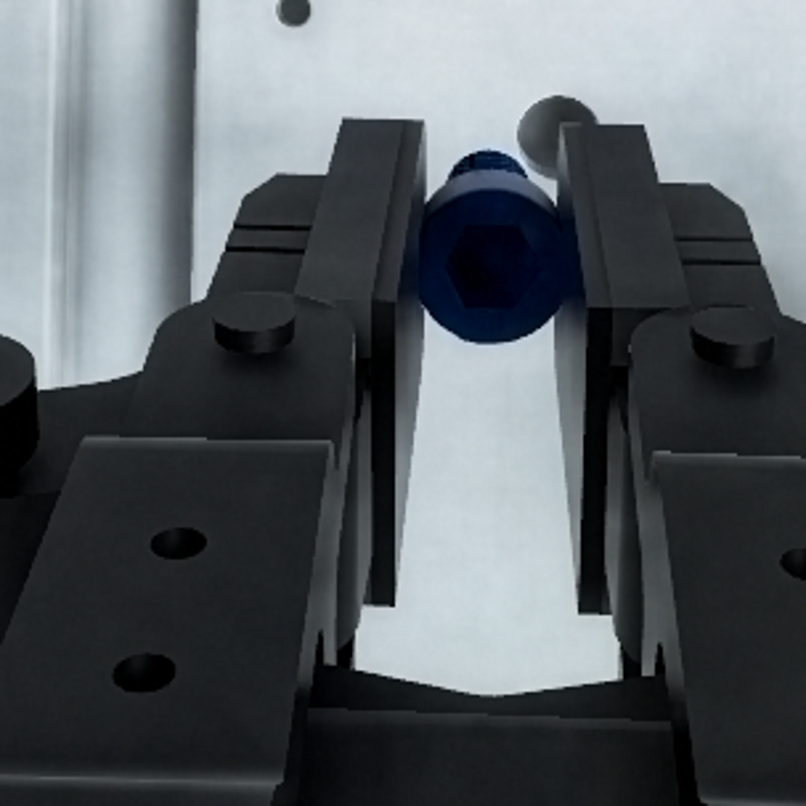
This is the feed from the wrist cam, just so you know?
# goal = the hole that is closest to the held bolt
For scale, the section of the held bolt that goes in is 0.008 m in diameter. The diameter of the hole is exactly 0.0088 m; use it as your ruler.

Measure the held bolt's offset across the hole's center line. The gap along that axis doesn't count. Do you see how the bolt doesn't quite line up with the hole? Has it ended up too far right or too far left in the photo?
It's ended up too far left.

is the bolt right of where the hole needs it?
no

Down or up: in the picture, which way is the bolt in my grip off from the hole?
down

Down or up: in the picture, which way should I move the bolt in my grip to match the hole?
up

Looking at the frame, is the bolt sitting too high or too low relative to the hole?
Too low

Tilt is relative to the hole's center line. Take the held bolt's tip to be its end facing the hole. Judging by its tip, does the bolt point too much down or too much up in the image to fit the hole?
up

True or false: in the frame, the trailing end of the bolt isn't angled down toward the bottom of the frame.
False

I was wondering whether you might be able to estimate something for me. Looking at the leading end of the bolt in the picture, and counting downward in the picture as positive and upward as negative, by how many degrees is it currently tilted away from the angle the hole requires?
-4.2°
